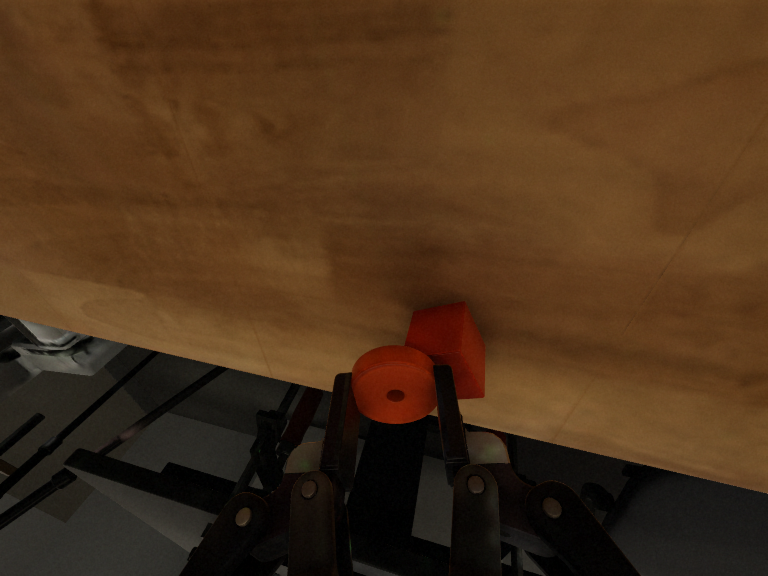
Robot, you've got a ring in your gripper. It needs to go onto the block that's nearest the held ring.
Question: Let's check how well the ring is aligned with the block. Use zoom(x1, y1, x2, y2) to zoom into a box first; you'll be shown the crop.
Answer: zoom(260, 240, 540, 520)
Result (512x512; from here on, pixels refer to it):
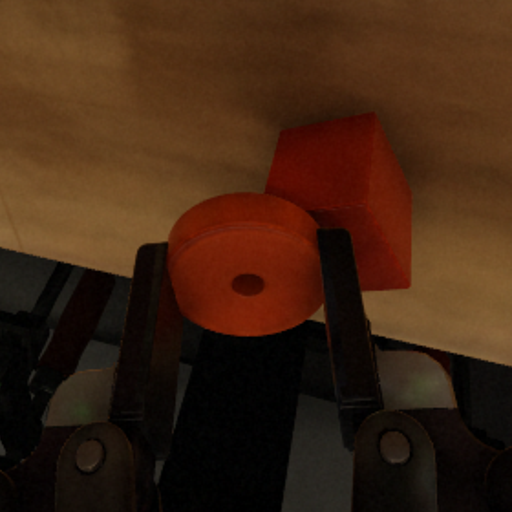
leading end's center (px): (246, 250)
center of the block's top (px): (333, 255)
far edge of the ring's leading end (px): (240, 302)
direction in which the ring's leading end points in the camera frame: [0.03, -0.52, 0.85]
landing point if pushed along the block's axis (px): (254, 221)

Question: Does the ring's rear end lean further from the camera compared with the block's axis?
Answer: no

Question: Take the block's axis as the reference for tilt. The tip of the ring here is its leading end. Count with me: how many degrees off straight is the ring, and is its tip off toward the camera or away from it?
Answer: 8 degrees, away from the camera.

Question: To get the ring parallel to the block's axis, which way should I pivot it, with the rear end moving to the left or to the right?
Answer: left

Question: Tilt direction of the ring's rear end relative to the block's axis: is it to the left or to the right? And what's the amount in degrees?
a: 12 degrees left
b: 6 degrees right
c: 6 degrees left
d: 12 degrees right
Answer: d

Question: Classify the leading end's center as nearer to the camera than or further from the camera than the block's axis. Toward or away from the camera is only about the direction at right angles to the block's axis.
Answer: nearer

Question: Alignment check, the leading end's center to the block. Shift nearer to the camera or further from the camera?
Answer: further
